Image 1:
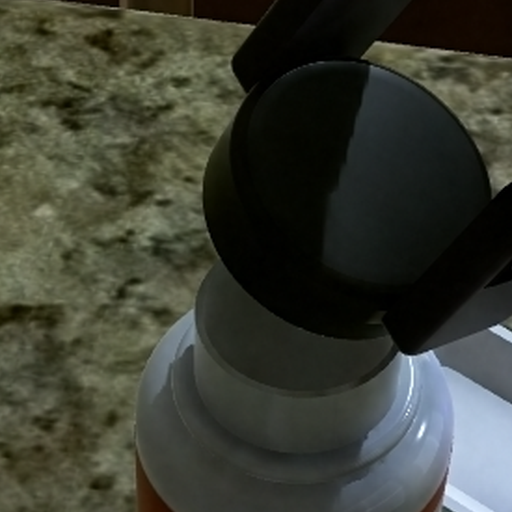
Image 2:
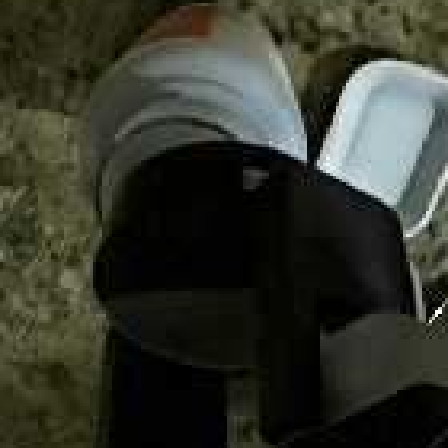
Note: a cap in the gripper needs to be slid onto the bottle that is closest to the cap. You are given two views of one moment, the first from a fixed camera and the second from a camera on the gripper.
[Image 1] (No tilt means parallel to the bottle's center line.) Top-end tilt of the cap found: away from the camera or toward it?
The top end is tilted 9.3° toward the camera.

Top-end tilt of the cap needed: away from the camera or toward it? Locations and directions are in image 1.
The top end needs tilting 9.3° away from the camera.
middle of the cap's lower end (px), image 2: (228, 233)
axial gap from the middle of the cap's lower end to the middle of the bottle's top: 12 mm
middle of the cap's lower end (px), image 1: (329, 219)

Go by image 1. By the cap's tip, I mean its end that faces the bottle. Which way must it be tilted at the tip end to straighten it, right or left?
right
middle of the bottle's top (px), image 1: (300, 312)
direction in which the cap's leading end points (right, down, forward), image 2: [0.05, -0.71, 0.71]

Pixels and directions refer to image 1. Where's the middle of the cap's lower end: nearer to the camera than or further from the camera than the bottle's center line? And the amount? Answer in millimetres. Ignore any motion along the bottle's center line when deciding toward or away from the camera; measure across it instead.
further, 8 mm

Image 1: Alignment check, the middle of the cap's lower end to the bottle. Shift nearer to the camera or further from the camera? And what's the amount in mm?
nearer, 8 mm
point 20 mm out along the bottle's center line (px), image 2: (169, 251)
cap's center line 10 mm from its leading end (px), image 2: (223, 281)
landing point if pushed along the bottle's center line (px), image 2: (229, 205)
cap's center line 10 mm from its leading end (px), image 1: (356, 185)
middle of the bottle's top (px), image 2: (180, 200)
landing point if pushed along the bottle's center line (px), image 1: (325, 271)

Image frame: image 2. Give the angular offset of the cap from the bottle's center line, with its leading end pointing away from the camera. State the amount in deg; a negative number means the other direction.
-21.5

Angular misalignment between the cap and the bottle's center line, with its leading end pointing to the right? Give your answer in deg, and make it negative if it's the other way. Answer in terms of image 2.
0.0
